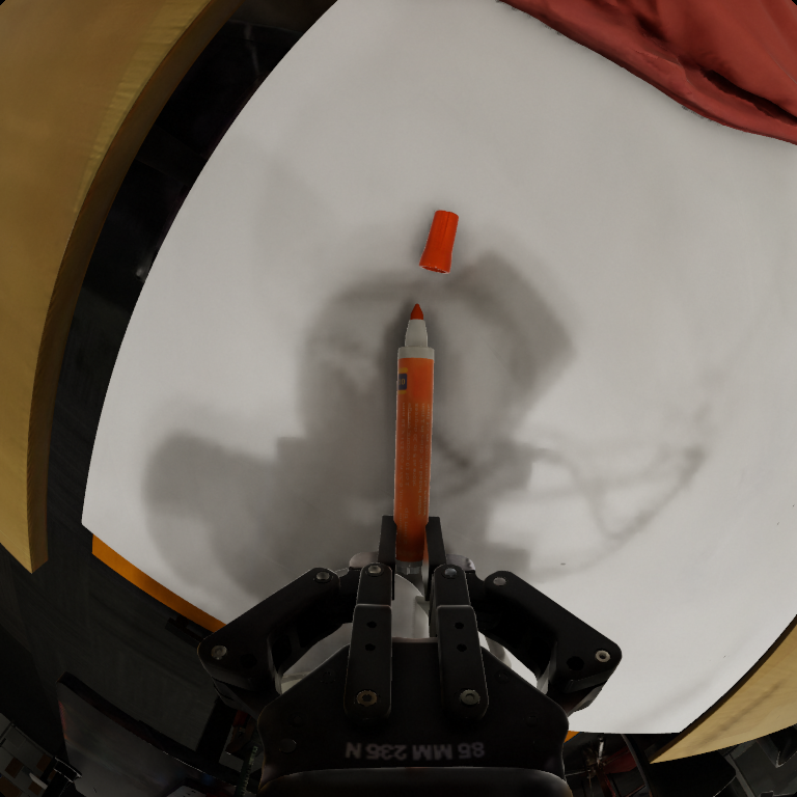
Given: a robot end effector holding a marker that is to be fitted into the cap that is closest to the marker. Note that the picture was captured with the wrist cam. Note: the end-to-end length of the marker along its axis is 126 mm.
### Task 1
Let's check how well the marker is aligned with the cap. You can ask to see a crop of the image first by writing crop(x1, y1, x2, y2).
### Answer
crop(340, 210, 490, 360)
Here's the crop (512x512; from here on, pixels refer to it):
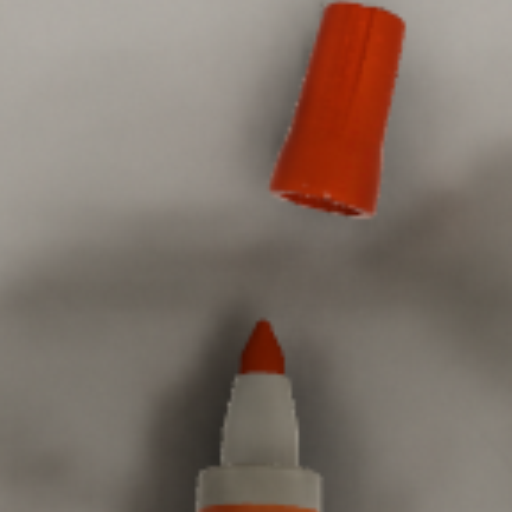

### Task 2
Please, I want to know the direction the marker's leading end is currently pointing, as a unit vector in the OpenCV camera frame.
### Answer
[0.03, -1.00, 0.04]

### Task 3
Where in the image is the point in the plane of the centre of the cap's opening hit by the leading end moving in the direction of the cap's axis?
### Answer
[291, 199]

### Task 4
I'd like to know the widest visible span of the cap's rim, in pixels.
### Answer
83 px

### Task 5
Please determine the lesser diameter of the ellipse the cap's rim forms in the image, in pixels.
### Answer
10 px

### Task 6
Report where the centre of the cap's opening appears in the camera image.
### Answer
[320, 204]

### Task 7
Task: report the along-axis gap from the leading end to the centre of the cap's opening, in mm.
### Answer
17 mm

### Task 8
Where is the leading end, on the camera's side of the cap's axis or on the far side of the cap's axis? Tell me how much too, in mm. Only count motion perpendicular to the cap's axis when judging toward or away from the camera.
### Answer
Hard to tell from this view: probably between 10 mm to the camera's side and 6 mm to the far side. I'd look again from closer, or from another side.

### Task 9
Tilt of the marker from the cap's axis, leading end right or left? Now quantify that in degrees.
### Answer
left, 12°

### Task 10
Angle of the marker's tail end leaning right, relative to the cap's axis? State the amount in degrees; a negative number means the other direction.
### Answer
12

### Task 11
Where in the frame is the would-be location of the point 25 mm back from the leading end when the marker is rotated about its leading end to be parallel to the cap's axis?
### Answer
[221, 494]

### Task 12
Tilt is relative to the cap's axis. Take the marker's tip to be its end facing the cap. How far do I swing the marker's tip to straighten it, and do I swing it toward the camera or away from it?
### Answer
15°, toward the camera

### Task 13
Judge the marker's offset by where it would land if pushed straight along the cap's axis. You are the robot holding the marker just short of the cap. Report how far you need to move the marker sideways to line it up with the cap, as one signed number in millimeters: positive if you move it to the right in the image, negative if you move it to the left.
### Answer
+4 mm

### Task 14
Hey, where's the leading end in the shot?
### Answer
[263, 318]

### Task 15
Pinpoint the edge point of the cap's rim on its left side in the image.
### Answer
[280, 194]

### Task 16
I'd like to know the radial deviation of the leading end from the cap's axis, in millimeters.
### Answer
5 mm
